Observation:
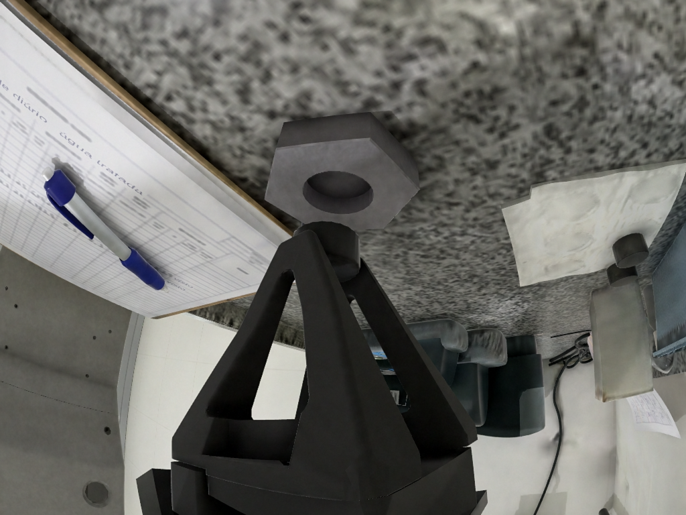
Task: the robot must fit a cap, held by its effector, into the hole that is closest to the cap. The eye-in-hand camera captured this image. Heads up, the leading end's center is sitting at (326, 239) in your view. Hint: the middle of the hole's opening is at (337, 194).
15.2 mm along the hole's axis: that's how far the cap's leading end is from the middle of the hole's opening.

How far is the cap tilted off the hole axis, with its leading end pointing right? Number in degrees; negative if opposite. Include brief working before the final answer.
Leading end at (326, 239)
10 mm back along its center line: (324, 262)
If it were straight, that would be at (323, 263)
The difference has a component of 1.3 px right
At about 2.8 px/mm, that's 1.3 / 2.8 = 0.5 mm
Its back end leans asin(0.5 / 10) = 3° that way, so its leading end points left
So: -3

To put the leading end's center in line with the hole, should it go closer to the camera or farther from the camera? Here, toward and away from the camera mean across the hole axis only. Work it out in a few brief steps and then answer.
Leading end at (326, 239), hole at (337, 194)
Gap along the axis ≈ 15.2 mm
Pushed straight in, it lands at (329, 205)
Its miss has a component of 12.2 px farther from the camera
Scale that way ≈ 1.52 px/mm
Offset = 12.2 / 1.52 = 8.0 mm
So: closer

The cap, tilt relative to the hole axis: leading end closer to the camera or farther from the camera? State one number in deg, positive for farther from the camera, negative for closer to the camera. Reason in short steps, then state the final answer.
If it were straight, the cap would be seen about 61° from end-on
It's seen about 58° from end-on
Its back end leans 61 - 58 = 3° closer to the camera, so its leading end points farther from the camera
So: 3
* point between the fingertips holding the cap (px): (323, 251)
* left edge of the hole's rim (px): (302, 191)
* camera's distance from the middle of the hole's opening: 11.8 cm
